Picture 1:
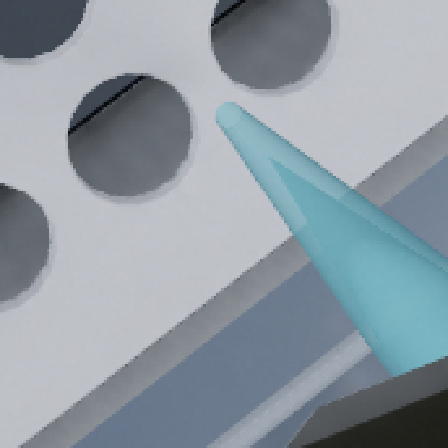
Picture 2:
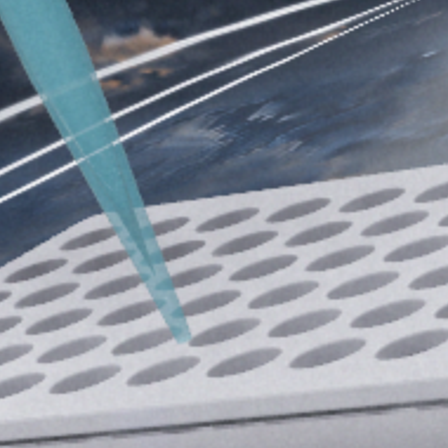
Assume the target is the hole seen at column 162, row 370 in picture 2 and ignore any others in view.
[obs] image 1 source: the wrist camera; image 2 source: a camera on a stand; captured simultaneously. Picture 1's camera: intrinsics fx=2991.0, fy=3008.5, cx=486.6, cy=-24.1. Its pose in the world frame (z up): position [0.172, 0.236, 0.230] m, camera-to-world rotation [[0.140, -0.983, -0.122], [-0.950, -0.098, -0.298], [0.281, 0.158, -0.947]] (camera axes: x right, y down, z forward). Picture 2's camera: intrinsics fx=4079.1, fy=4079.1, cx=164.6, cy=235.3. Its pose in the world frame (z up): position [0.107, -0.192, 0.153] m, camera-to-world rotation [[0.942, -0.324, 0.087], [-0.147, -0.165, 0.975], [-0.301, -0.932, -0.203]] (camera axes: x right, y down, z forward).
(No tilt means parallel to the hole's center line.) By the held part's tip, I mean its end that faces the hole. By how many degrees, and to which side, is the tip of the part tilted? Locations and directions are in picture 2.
6° to the right
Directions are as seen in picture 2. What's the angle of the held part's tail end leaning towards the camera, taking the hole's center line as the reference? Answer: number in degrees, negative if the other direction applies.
9
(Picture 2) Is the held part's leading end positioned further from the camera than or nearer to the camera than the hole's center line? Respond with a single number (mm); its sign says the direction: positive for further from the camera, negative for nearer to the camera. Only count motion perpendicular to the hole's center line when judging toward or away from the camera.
-4
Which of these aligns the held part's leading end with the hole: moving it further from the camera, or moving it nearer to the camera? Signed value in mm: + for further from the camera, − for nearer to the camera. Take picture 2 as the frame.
4
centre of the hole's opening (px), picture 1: (133, 139)
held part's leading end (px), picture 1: (227, 114)
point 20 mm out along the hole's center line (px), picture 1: (197, 219)
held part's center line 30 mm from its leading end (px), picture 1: (422, 312)
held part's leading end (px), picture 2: (184, 339)
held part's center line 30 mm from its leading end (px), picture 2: (64, 75)
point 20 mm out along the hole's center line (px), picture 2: (101, 182)
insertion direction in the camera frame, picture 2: [0.30, 0.93, 0.20]
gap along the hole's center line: 3 mm
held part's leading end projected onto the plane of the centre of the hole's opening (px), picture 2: (194, 371)
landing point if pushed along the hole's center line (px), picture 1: (216, 103)
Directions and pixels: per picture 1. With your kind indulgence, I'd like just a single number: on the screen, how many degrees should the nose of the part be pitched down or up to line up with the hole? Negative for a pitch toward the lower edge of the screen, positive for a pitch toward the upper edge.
-8°
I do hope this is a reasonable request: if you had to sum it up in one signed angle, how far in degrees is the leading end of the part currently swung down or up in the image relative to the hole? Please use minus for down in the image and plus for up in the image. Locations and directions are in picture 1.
+8°
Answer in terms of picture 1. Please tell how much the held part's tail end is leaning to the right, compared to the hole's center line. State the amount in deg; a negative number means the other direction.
7
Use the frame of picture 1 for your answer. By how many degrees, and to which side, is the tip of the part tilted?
7° to the left
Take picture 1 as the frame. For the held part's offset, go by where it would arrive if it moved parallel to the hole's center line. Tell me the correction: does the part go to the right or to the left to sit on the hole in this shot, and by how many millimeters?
To the left, 5 millimeters
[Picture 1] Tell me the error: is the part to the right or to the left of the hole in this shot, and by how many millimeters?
To the right, 5 millimeters
